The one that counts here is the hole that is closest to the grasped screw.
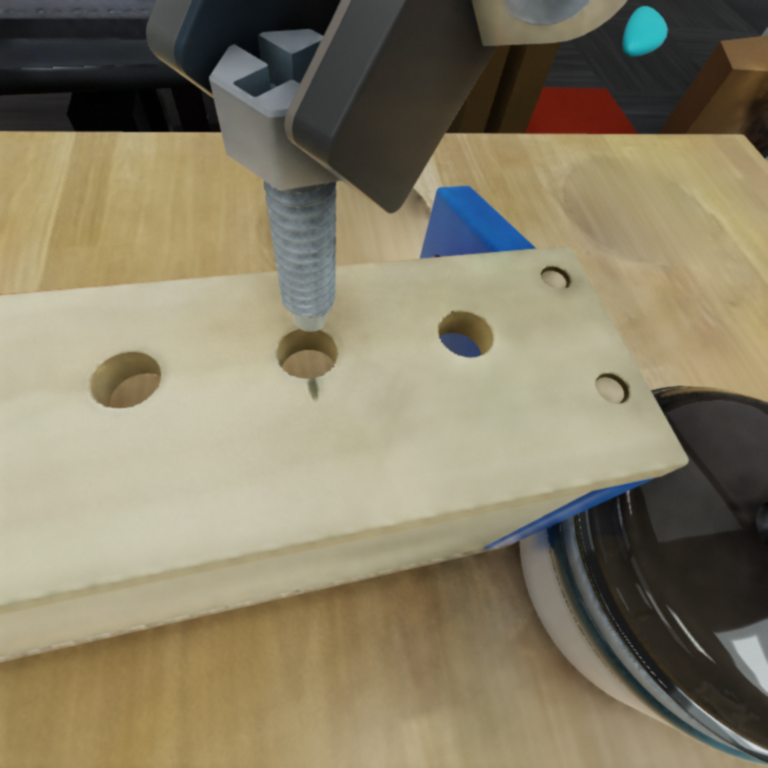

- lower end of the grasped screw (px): (310, 319)
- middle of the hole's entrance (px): (307, 351)
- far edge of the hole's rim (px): (305, 327)
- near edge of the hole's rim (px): (309, 378)
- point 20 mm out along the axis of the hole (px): (303, 297)
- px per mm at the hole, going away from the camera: 3.5
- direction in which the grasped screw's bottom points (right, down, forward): [-0.10, 0.47, 0.88]
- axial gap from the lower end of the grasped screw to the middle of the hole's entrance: 10 mm
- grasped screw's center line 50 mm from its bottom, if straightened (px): (296, 75)
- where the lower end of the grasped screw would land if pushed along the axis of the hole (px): (311, 345)
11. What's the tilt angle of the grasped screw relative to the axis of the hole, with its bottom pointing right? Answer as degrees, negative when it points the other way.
1
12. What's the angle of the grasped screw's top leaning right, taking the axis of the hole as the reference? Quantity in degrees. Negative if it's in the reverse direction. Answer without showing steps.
-1
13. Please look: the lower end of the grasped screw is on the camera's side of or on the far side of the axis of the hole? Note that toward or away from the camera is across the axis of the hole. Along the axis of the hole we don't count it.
far side
